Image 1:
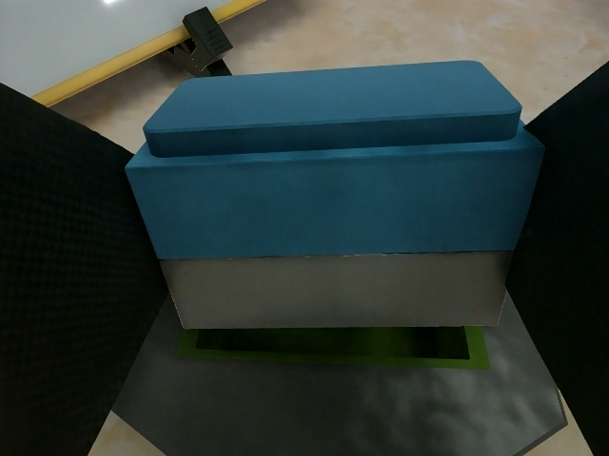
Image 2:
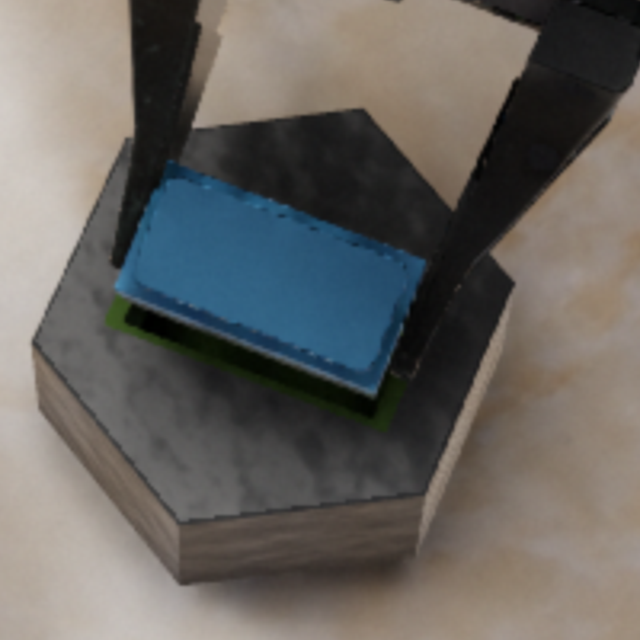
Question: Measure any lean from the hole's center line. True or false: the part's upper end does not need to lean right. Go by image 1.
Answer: false
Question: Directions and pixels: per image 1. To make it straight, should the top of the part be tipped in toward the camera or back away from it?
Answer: It should be tipped 17.3 degrees in toward the camera.
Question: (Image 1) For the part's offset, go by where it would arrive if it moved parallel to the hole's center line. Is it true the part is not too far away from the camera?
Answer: Yes
